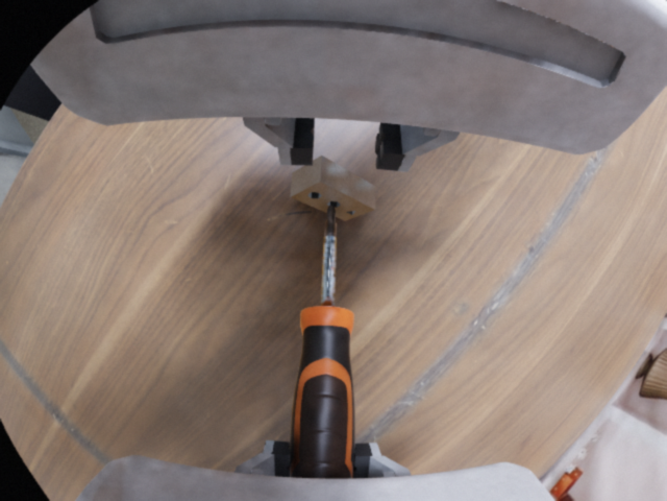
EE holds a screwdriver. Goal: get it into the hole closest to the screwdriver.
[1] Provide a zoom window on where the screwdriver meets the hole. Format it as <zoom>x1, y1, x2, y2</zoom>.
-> <zoom>270, 180, 380, 290</zoom>
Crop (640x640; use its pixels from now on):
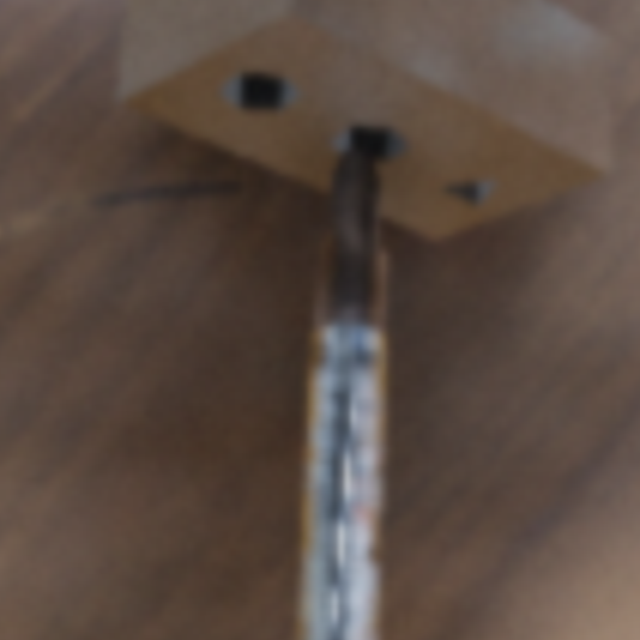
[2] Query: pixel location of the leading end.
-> (357, 150)
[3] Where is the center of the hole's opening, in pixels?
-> (370, 144)
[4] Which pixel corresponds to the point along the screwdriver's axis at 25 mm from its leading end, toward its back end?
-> (349, 343)
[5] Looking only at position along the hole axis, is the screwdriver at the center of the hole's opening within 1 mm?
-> Yes
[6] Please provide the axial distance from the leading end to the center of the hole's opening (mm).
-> 0.1
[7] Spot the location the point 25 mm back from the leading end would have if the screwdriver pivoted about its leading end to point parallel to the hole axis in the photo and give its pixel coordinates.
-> (350, 349)
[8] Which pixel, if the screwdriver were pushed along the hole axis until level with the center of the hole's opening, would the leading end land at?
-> (357, 149)
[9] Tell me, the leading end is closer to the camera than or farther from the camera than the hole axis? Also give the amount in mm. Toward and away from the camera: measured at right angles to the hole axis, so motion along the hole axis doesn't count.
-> 1.7 mm farther
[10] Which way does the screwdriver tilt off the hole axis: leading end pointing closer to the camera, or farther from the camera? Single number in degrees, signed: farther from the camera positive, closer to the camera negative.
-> 3.9
